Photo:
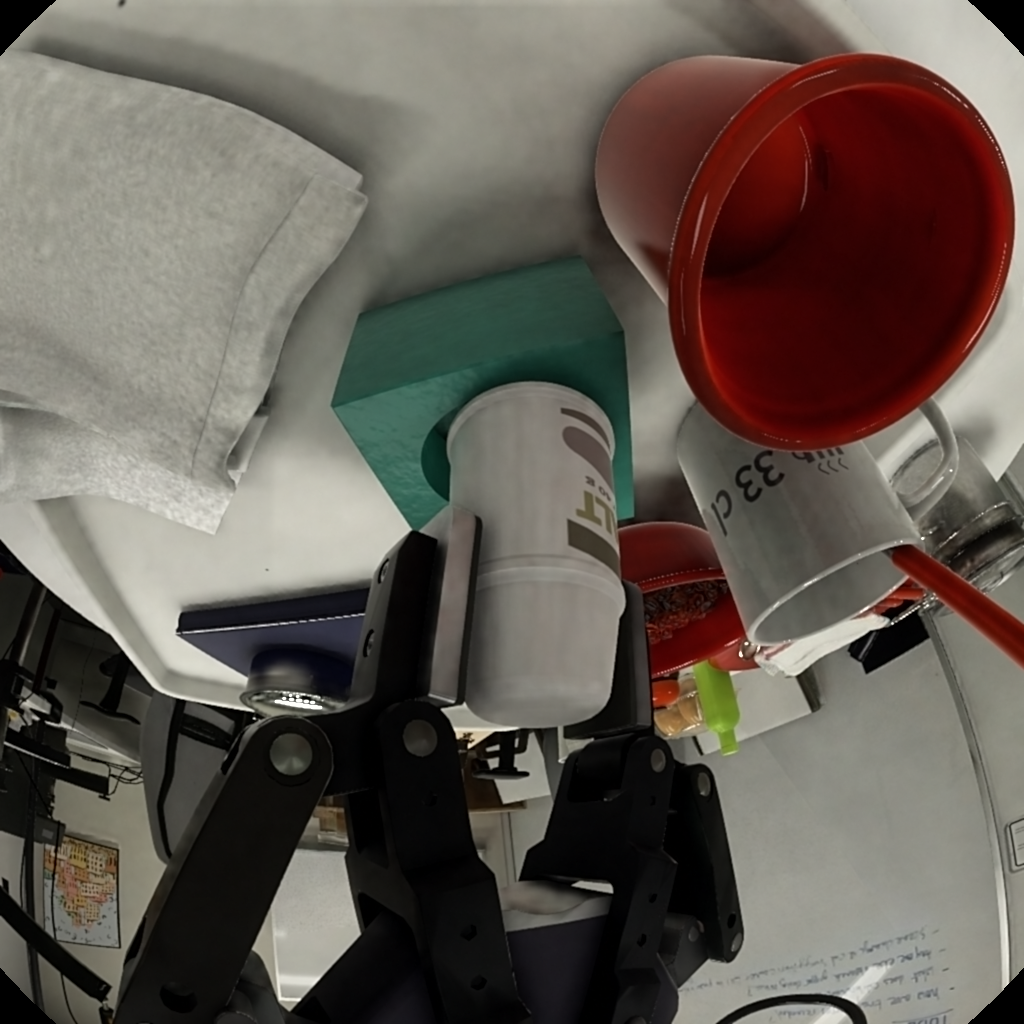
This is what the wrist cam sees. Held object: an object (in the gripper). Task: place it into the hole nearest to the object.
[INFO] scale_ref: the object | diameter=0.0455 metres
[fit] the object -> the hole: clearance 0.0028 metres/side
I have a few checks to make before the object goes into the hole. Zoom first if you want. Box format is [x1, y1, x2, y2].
[300, 170, 920, 790]
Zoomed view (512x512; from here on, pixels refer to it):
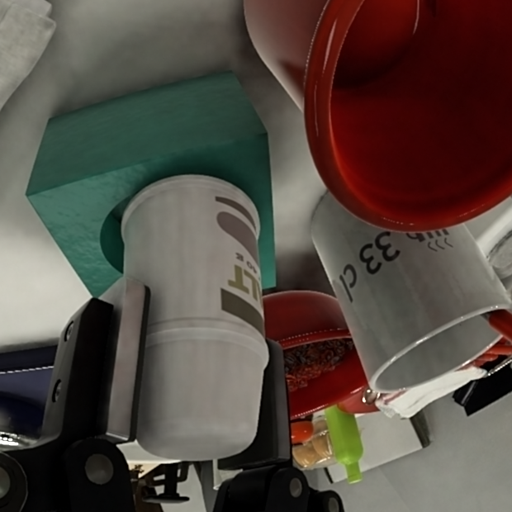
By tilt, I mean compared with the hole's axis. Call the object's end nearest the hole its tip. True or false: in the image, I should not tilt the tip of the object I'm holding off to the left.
False
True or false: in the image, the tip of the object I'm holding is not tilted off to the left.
True
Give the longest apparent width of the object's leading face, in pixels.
137 px
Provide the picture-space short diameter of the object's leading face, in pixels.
98 px
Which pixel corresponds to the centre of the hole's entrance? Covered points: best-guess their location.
[172, 240]
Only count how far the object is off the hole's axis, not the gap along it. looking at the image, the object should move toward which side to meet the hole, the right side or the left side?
the left side
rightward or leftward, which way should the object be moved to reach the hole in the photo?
leftward
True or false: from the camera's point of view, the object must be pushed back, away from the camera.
True
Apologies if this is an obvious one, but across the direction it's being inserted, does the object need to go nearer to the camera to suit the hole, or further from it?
further
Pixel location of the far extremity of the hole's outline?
[179, 283]
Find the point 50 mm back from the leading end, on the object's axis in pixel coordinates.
[194, 368]
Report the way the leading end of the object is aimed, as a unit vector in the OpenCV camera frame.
[0.00, -0.80, 0.60]
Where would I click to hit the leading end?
[190, 228]
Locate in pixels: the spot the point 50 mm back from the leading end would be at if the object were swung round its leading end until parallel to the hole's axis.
[213, 366]
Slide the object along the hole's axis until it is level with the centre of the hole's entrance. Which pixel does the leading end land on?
[188, 219]
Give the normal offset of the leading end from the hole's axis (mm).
11 mm
